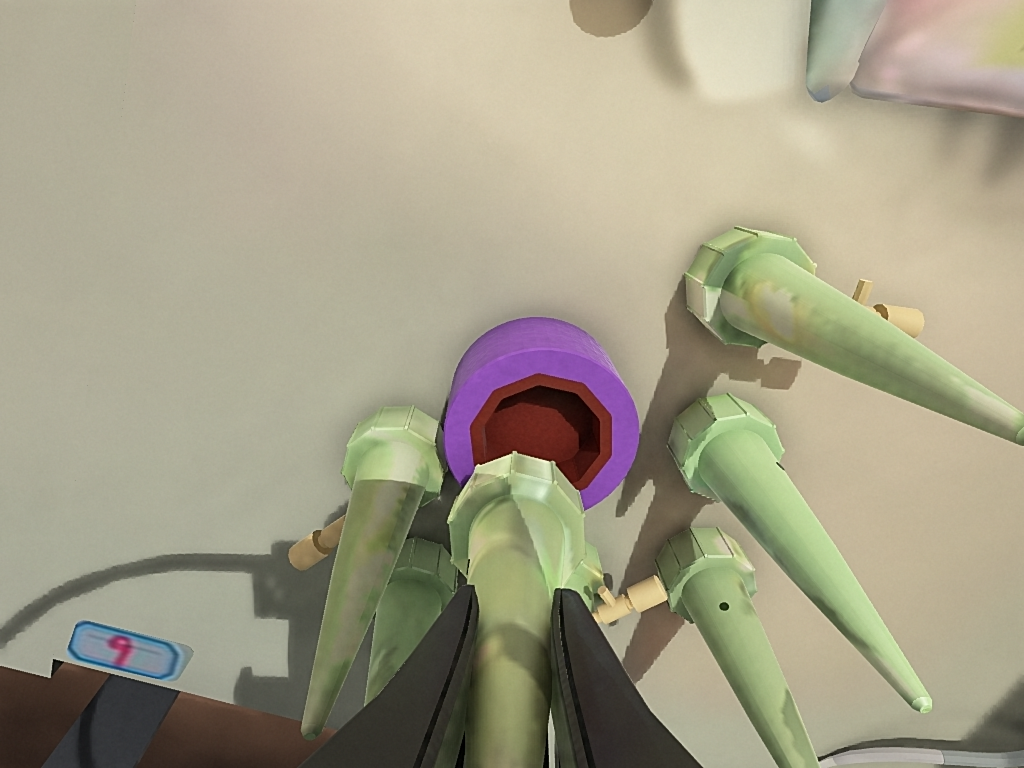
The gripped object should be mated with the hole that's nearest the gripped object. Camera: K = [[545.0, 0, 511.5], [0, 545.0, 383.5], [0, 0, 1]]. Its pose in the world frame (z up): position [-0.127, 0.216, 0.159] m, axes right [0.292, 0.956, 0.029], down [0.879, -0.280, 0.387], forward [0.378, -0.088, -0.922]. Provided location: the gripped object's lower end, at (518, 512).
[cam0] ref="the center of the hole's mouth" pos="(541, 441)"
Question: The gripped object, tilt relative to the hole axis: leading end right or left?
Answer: Right
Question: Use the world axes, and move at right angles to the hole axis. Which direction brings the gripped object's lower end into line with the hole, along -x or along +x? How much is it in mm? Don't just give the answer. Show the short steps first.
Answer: Move right ≈ 8.1 mm, along [0.19, 0.98, 0.00]
Move to the far side ≈ -10.3 mm, along [0.98, -0.19, 0.00]
x: 8.1 × 0.19 + -10.3 × 0.98 = -8.6 mm
So: 8.6 mm -x
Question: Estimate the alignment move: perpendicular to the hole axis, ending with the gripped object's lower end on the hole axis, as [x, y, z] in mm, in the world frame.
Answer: [-8.6, 9.9, 0.0]
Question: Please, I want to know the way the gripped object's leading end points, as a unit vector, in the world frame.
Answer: [0.24, -0.01, -0.97]
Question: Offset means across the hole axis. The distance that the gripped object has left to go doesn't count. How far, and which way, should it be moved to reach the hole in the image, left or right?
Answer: 8.1 mm right
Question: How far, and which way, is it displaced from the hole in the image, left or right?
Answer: 8.1 mm left
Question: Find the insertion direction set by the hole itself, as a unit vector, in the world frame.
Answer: [0.00, 0.00, -1.00]
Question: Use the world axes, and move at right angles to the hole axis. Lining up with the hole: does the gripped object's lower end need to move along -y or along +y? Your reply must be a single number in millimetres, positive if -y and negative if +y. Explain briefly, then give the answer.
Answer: Move right ≈ 8.1 mm, along [0.19, 0.98, 0.00]
Move to the far side ≈ -10.3 mm, along [0.98, -0.19, 0.00]
y: 8.1 × 0.98 + -10.3 × -0.19 = 9.9 mm
So: -9.9
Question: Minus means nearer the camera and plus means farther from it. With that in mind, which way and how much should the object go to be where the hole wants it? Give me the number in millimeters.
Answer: -10.3 mm
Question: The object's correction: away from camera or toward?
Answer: Toward the camera.
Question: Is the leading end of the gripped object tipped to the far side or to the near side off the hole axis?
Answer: Far side
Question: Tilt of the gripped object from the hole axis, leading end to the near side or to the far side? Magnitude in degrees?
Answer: 14 degrees to the far side
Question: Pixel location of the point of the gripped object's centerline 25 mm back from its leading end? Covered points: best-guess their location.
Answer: (516, 560)
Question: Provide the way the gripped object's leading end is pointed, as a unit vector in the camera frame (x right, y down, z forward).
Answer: [0.03, -0.16, 0.99]
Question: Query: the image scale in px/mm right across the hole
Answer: 3.7
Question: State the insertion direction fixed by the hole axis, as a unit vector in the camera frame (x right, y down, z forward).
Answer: [-0.03, -0.39, 0.92]
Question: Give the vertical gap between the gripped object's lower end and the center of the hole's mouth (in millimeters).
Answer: 16.6
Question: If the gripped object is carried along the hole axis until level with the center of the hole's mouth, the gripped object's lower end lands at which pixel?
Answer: (516, 476)
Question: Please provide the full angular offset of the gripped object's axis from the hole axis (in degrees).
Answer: 14
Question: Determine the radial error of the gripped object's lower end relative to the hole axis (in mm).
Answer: 13.1
